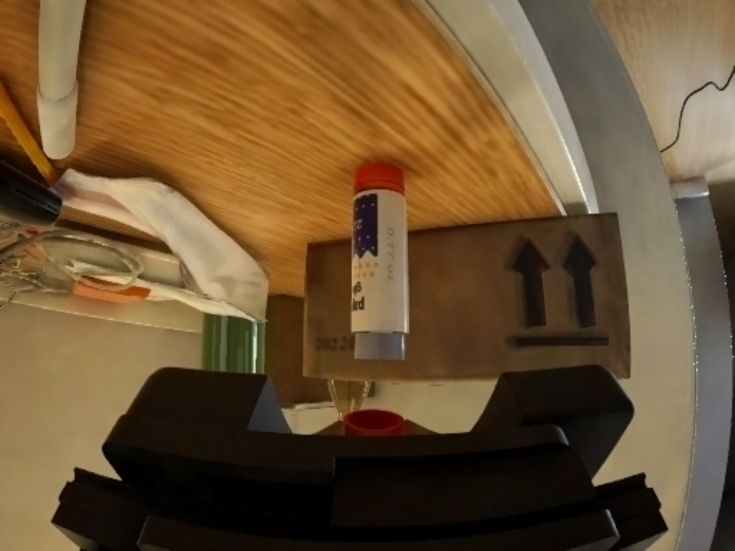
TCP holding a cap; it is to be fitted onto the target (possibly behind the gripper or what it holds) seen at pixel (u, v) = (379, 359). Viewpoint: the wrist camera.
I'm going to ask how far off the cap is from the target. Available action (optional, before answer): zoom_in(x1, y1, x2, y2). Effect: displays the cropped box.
zoom_in(300, 320, 450, 470)
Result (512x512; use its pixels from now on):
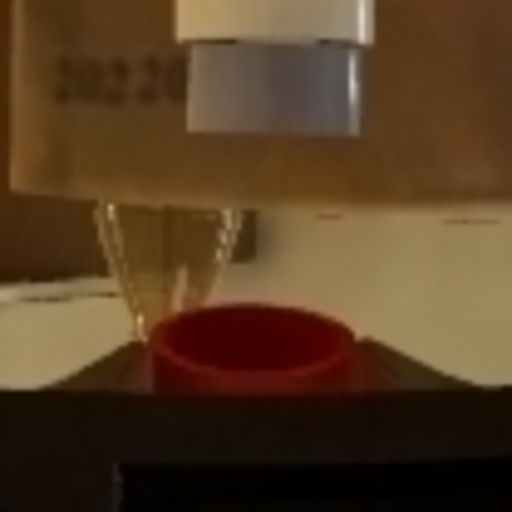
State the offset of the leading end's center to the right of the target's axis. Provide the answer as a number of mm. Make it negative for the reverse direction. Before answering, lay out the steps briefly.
Leading end at (252, 337), target at (274, 133)
Gap along the axis ≈ 26.8 mm
Pushed straight on, it lands at (257, 133)
Its miss has a component of 16.7 px left
Scale that way ≈ 7.83 px/mm
Offset = 16.7 / 7.83 = 2.1 mm
=> -2.1
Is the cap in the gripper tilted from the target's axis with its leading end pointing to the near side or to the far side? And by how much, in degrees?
12° to the near side
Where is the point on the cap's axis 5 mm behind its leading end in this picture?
(251, 372)
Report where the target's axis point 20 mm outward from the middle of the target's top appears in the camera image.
(270, 287)
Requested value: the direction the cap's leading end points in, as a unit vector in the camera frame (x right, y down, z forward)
[0.02, -1.00, 0.02]
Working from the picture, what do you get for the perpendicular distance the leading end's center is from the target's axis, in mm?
2.4
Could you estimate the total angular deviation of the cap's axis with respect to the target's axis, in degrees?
12
